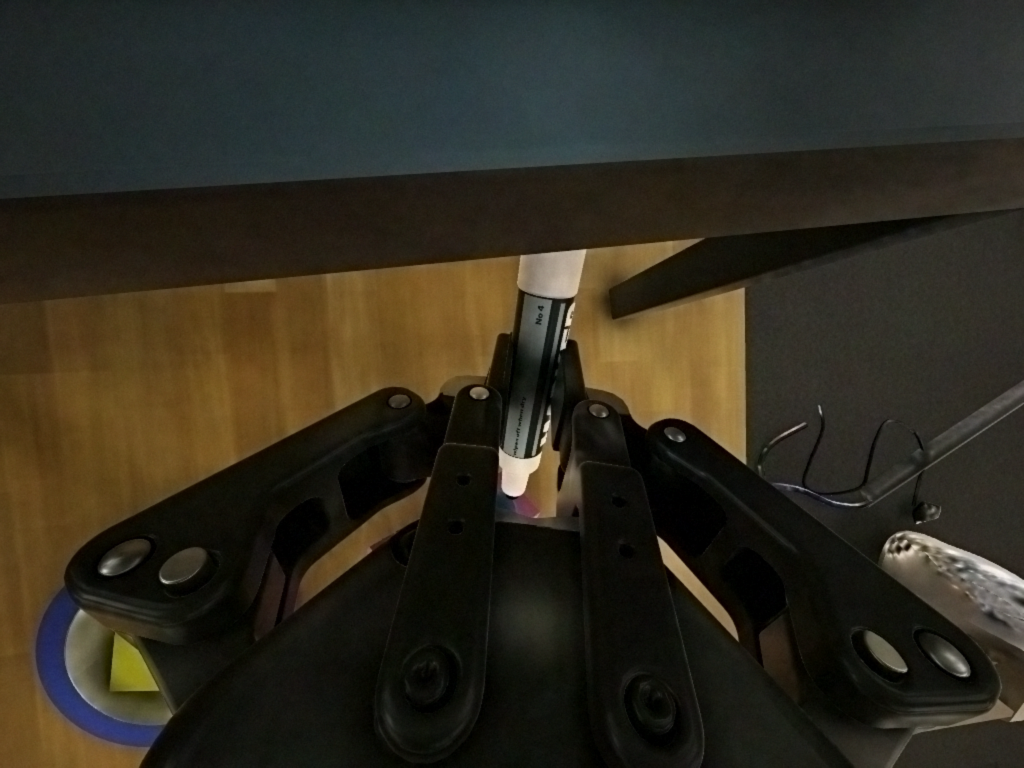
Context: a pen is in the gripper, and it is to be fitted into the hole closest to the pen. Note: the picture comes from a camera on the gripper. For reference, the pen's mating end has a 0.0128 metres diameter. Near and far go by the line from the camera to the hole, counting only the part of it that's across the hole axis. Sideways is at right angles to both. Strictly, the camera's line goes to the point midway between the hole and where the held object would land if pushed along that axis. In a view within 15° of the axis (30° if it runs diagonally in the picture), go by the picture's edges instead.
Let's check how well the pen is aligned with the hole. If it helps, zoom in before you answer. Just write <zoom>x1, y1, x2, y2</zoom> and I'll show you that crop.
<zoom>450, 420, 630, 600</zoom>
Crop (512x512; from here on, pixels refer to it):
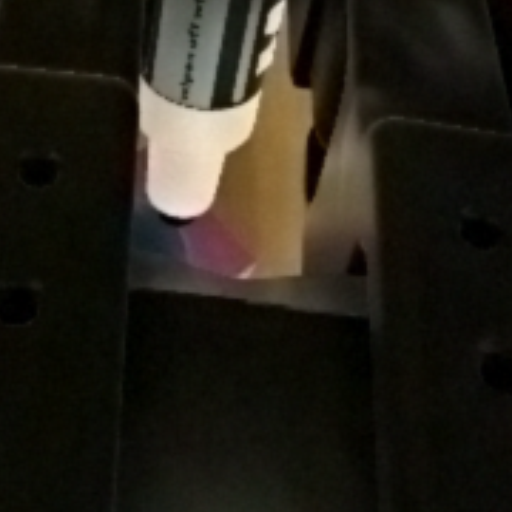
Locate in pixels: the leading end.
(175,218)
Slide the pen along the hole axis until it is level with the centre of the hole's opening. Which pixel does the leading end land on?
(146,268)
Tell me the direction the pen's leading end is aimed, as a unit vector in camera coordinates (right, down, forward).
[-0.12, 0.86, 0.50]
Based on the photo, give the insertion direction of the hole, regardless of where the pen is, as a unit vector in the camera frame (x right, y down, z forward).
[-0.35, 0.78, 0.52]
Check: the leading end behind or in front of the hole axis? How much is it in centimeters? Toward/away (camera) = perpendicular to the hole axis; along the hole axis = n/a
In front, 0.3 cm
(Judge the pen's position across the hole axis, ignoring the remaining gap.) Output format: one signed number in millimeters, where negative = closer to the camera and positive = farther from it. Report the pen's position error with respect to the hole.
-3
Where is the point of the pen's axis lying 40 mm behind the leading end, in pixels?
(209,16)
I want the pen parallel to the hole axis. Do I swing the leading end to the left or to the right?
Left
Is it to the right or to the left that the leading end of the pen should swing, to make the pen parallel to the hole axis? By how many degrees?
Left, 14.2 deg
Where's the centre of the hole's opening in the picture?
(136,245)
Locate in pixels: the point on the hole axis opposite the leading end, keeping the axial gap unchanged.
(164,195)
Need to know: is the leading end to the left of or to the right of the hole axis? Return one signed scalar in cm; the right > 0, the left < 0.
0.3
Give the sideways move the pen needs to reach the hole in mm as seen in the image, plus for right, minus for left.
-3 mm
